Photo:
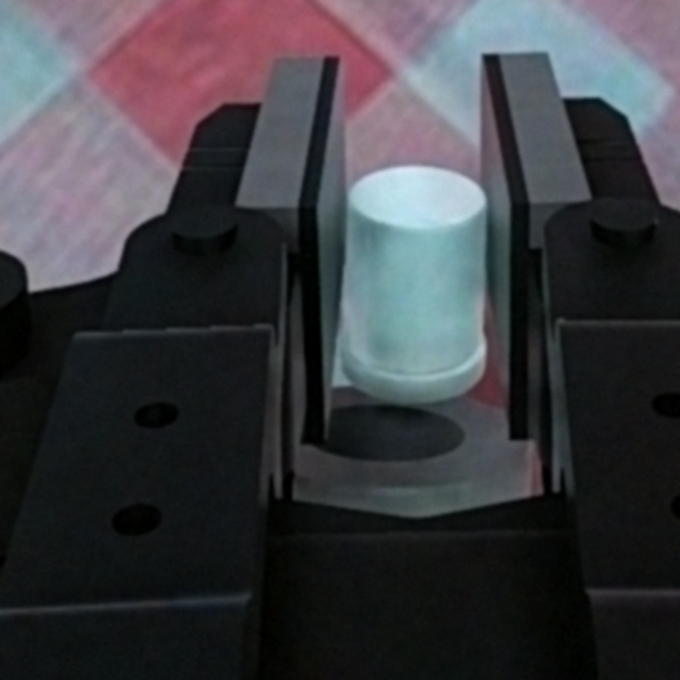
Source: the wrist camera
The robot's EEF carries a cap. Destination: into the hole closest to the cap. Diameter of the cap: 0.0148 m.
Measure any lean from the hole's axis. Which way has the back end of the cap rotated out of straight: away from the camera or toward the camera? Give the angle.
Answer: Toward the camera, 15.6°

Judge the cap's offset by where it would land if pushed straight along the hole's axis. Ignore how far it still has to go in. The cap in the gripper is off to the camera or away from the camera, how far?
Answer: Away from the camera, 9.5 mm.

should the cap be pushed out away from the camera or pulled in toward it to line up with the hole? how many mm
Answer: pulled in toward the camera, 9.5 mm

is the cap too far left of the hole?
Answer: no

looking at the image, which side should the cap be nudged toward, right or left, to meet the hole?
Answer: left
